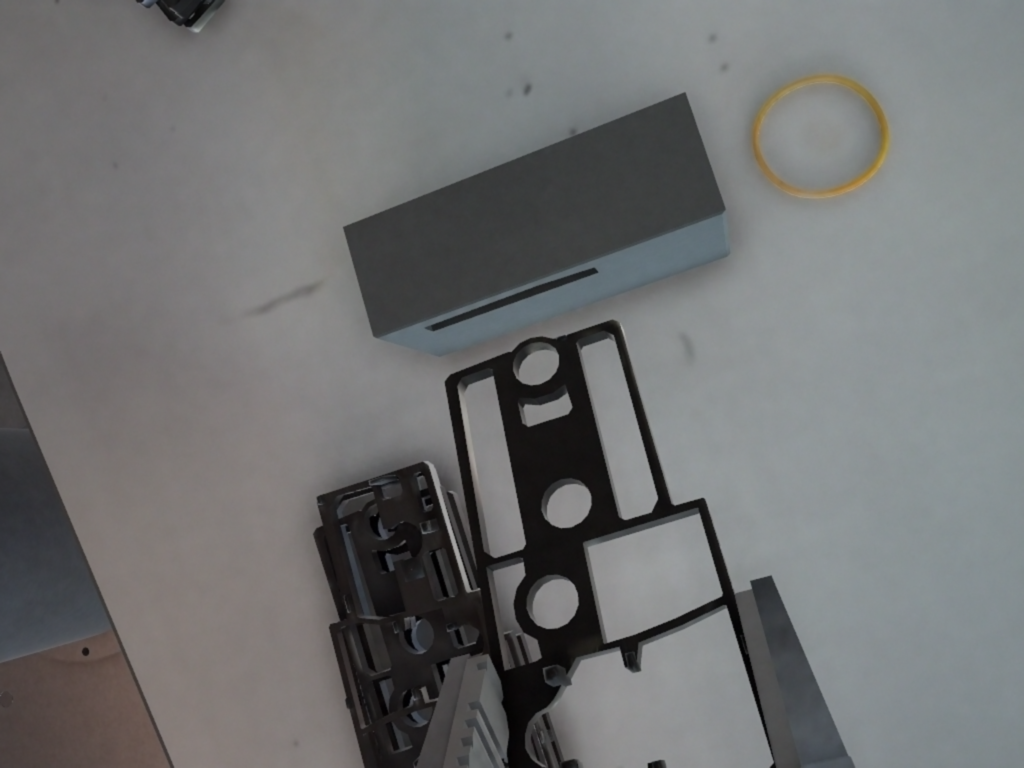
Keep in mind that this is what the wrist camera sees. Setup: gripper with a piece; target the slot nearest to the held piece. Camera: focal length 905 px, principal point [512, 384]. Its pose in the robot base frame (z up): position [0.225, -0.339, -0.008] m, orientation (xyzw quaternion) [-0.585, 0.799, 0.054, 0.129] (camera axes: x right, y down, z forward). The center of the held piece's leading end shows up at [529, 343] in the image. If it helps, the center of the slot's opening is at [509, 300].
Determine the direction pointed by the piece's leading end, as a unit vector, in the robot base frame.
[0.93, 0.01, -0.37]
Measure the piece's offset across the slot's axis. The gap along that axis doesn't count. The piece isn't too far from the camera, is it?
No, it isn't.
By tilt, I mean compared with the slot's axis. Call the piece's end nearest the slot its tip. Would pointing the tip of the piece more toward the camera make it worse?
No
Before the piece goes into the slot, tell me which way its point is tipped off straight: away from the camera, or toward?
Away
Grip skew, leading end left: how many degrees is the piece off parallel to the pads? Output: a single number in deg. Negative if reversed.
1
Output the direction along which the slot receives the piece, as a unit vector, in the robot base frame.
[1.00, 0.00, 0.00]
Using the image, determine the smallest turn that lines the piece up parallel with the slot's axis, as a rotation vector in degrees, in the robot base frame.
[0, -22, -1]
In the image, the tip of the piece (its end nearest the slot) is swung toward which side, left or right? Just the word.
right
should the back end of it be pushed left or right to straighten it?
right
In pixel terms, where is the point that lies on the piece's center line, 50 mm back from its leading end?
[580, 571]
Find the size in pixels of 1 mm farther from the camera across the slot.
1.0
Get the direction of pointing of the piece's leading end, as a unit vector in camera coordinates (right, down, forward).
[-0.18, -0.85, 0.49]
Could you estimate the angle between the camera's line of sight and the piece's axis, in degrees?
58°
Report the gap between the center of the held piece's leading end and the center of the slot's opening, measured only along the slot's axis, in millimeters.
14.5 mm
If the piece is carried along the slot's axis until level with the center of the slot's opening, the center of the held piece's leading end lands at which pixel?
[509, 278]
